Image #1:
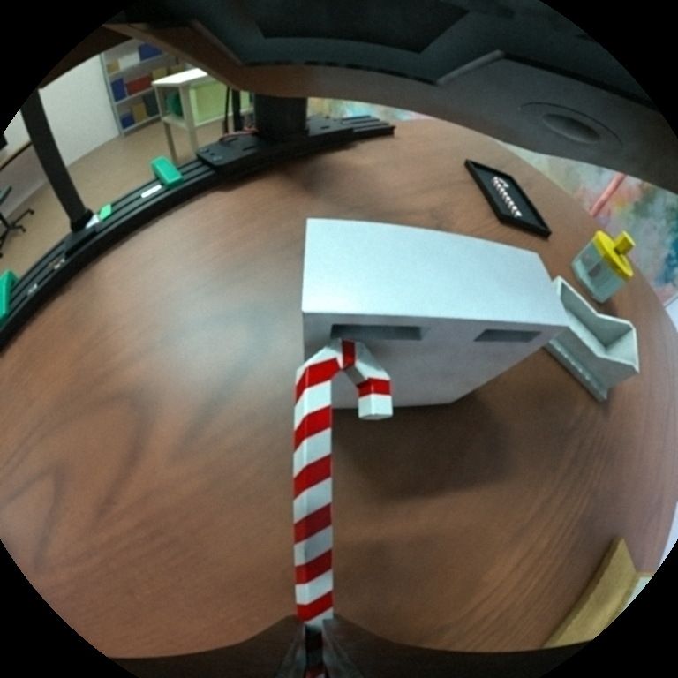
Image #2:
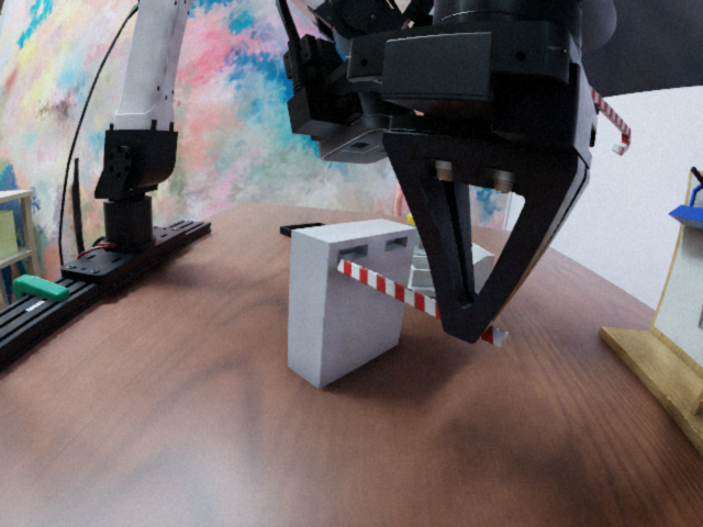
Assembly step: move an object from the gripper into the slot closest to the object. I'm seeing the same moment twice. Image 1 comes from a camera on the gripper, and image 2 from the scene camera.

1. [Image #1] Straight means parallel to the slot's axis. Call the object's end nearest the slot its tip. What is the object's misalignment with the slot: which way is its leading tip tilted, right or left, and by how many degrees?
Right, 2 degrees
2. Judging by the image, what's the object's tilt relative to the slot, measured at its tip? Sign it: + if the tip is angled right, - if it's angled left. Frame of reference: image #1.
2°
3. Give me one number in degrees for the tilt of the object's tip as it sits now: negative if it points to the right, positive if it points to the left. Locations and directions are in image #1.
-2°
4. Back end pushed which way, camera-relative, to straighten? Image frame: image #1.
Toward the camera.
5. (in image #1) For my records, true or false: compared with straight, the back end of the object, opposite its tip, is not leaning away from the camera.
False
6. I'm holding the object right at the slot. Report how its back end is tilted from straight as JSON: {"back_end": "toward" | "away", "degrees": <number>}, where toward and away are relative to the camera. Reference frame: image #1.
{"back_end": "away", "degrees": 2}
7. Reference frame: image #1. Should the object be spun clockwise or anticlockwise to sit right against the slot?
anticlockwise
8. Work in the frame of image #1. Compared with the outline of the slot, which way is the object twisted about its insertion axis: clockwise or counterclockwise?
It's twisted clockwise.
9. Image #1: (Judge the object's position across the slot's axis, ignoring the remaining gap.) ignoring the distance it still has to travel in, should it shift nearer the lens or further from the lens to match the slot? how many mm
nearer the lens, 3.3 mm
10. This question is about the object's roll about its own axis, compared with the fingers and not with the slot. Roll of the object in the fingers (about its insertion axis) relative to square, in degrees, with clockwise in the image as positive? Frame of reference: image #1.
24°
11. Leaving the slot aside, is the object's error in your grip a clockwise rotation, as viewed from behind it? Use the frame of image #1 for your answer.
Yes
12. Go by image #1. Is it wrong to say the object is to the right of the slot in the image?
Yes
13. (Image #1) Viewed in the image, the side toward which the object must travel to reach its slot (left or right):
Right
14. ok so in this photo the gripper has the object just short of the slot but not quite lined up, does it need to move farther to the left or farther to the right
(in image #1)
farther to the right
